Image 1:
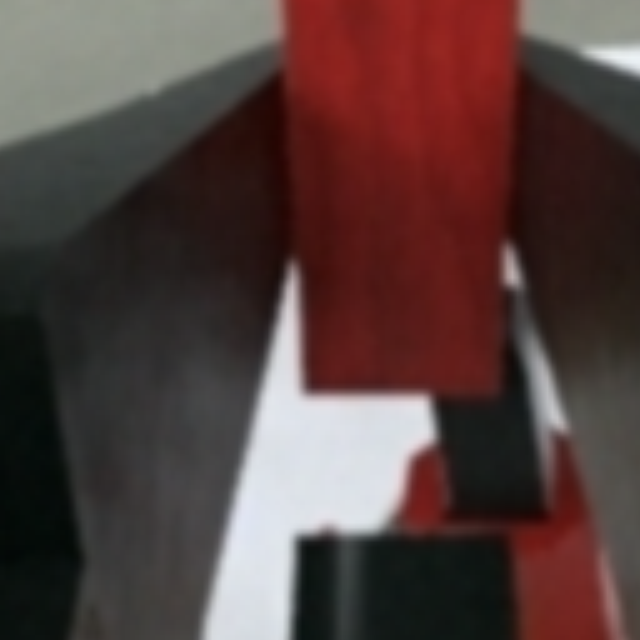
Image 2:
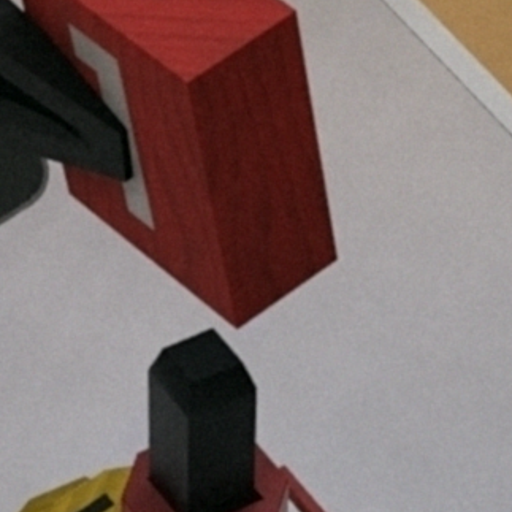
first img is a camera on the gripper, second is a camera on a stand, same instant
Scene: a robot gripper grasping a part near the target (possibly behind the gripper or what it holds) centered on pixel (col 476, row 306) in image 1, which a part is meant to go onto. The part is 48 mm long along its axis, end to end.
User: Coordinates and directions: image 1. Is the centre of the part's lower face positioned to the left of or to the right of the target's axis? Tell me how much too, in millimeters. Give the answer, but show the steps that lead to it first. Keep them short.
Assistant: Lower end at (397, 260), target at (476, 306)
Gap along the axis ≈ 15.1 mm
Pushed straight on, it lands at (417, 366)
Its miss has a component of 67.9 px to the left
Scale that way ≈ 8.88 px/mm
Offset = 67.9 / 8.88 = 7.6 mm
=> Left, 7.6 mm
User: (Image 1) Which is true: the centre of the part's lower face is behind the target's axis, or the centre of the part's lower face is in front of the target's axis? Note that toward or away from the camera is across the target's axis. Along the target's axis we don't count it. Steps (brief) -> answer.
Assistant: Image 1: lower end at (397, 260), target at (476, 306)
Image 2: lower end at (201, 226), target at (202, 355)
Let g be the gap along the axis, d the offset away from image 1's camera, and s the offset to the right in image 1
s ≈ -7.6 mm
In image 1 it looks 6.1 mm out along the axis: 0.77 g + 0.64 d + 0.02 s = 6.1
In image 2 it looks 18.7 mm out along the axis: 0.71 g - 0.51 d - 0.49 s = 18.7
Solving: g = 15.1 mm, d = -8.4 mm
=> In front
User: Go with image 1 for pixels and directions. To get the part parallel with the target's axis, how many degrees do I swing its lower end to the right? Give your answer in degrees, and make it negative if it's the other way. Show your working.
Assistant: Lower end at (397, 260)
30 mm back along its center line: (397, 22)
If it were straight, that would be at (351, 15)
The difference has a component of 44.3 px to the right
At about 10.52 px/mm, that's 44.3 / 10.52 = 4.2 mm
Its back end leans asin(4.2 / 30) = 8° that way, so its lower end points to the left
=> 8
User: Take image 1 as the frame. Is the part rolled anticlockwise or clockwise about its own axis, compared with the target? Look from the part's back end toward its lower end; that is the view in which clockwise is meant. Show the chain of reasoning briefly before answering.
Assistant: Across its lower end, its midline runs from (307, 261) to (487, 259)
Matched to the target, that would run from (310, 248) to (486, 272)
So it's rolled about 13° anticlockwise
=> Anticlockwise
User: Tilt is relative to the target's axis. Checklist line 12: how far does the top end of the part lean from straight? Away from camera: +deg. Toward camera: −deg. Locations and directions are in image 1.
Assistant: -4°
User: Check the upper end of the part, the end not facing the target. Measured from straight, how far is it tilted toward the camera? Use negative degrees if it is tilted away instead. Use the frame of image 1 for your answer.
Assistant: 4°
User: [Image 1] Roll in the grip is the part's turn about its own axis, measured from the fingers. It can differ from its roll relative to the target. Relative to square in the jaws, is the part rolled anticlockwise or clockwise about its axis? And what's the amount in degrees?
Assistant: 0°
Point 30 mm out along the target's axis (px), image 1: (441, 87)
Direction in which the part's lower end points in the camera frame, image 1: [0.03, 0.79, 0.62]
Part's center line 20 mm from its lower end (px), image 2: (180, 127)
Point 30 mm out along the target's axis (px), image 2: (203, 203)
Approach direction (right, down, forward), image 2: [0.01, 0.67, 0.74]
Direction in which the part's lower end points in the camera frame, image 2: [0.16, 0.63, 0.76]
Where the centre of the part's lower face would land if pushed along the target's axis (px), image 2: (200, 301)
